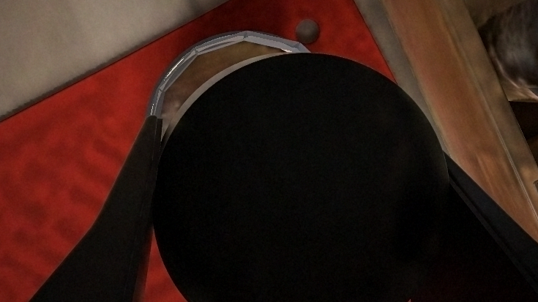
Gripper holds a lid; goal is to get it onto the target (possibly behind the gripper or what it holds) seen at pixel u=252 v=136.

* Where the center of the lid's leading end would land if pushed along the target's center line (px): (277, 176)
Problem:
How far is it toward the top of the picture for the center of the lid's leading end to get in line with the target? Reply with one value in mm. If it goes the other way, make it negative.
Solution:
8.6
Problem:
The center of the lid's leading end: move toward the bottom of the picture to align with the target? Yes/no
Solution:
No
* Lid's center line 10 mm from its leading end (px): (304, 202)
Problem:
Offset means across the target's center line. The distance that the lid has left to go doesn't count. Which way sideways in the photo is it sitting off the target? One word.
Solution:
right
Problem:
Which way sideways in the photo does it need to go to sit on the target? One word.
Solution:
left
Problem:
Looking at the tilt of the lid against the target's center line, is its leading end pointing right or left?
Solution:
Left
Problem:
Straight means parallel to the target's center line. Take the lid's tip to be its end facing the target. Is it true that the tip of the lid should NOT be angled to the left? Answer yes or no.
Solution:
yes
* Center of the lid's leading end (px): (292, 190)
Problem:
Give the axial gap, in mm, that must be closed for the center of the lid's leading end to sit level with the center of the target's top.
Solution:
Hard to tell when looking along the axis: roughly 12 to 27 mm. A side view would help.
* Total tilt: 5°
